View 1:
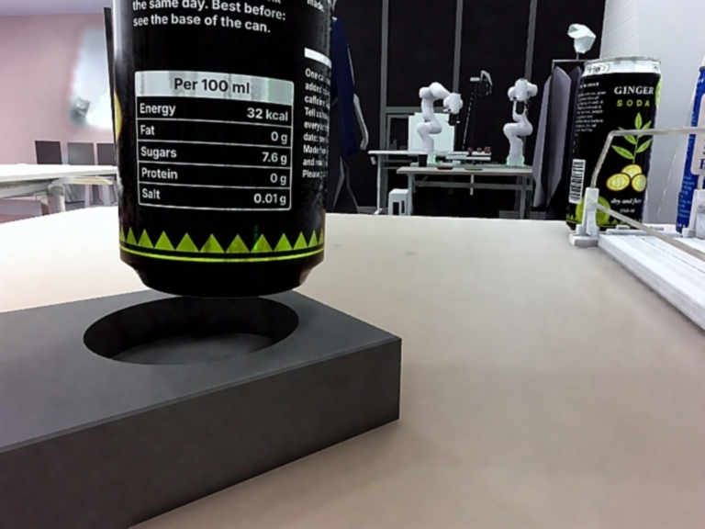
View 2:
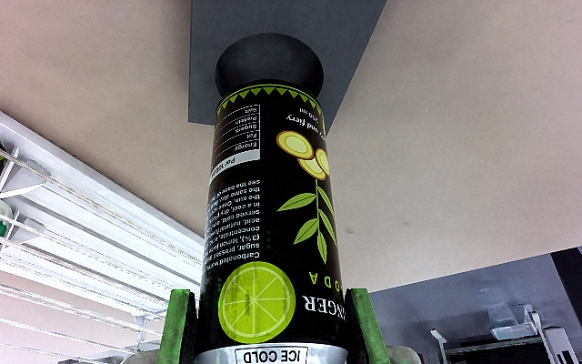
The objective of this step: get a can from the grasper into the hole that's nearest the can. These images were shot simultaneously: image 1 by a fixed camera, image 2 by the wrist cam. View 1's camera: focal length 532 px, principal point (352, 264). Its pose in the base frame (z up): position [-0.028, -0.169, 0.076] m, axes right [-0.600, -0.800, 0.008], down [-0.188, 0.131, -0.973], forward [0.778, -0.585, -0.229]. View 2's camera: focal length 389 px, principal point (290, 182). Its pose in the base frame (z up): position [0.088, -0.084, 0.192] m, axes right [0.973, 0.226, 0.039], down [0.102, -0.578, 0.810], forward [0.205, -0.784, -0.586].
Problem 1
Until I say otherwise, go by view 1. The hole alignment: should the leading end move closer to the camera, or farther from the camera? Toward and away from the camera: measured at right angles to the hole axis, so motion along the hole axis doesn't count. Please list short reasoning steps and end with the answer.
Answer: View 1: leading end at (226, 279), hole at (196, 322)
View 2: leading end at (269, 109), hole at (269, 81)
Let g be the gap along the axis, d the offset away from view 1's camera, and s the offset to the right in view 1
s ≈ 9.0 mm
In view 1 it looks 11.9 mm out along the axis: 0.95 g + 0.32 d - 0.01 s = 11.9
In view 2 it looks -0.3 mm across the axis (right is positive): 0.84 d - 0.54 s = -0.3
Solving: g = 10.8 mm, d = 5.4 mm
So: Closer
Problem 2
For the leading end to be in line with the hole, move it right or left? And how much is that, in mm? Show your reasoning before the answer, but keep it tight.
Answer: Leading end at (226, 279), hole at (196, 322)
Gap along the axis ≈ 10.8 mm
Pushed straight in, it lands at (228, 314)
Its miss has a component of 31.7 px right
Scale that way ≈ 3.53 px/mm
Offset = 31.7 / 3.53 = 9.0 mm
So: Left, 9.0 mm
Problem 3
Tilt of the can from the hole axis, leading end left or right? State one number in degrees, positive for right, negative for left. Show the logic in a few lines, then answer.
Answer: Leading end at (226, 279)
50 mm back along its center line: (226, 104)
If it were straight, that would be at (218, 103)
The difference has a component of 8.8 px right
At about 3.72 px/mm, that's 8.8 / 3.72 = 2.4 mm
Its back end leans asin(2.4 / 50) = 3° that way, so its leading end points left
So: -3
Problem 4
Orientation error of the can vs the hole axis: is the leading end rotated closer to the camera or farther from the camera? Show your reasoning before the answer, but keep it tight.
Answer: If it were straight, the can would be seen about 75° from end-on
It's seen about 78° from end-on
Its back end leans 78 - 75 = 3° farther from the camera, so its leading end points closer to the camera
So: Closer
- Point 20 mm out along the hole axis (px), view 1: (192, 254)
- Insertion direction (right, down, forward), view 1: [-0.01, 0.97, 0.23]
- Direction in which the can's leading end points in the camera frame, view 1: [-0.04, 0.98, 0.18]
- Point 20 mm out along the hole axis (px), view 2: (269, 106)
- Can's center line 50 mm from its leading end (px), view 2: (270, 187)
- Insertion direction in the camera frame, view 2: [-0.04, -0.81, 0.59]
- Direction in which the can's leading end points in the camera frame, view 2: [-0.04, -0.84, 0.54]
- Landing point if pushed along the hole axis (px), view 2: (269, 95)
